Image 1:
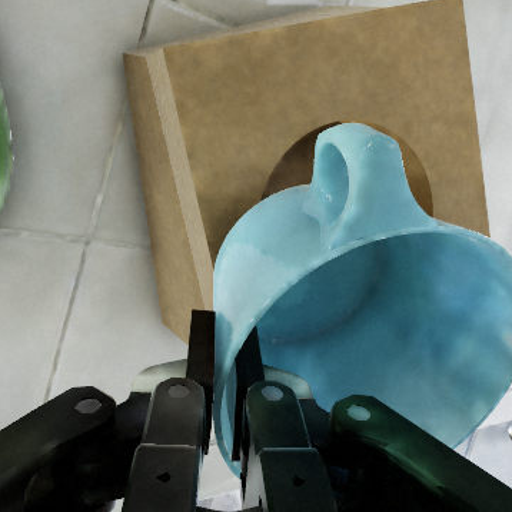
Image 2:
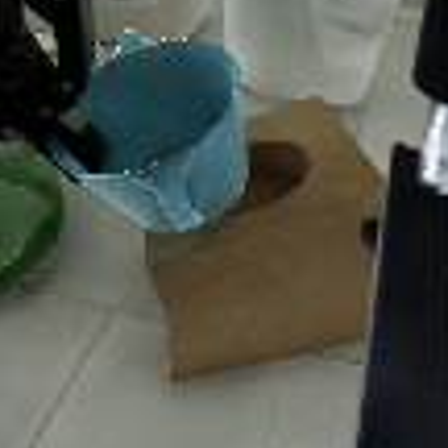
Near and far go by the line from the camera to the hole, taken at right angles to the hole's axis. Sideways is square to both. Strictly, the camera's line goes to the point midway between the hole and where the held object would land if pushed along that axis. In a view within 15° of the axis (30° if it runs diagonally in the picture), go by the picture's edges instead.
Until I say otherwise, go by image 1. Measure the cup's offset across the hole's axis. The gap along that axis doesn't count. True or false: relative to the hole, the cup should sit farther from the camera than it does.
True

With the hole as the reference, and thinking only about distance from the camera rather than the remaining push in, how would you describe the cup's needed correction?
Further from the camera

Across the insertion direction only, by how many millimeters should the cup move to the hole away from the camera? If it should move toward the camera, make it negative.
+19 mm

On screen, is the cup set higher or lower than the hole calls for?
lower

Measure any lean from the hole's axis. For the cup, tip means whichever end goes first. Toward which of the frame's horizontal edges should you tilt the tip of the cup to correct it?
Toward the bottom edge
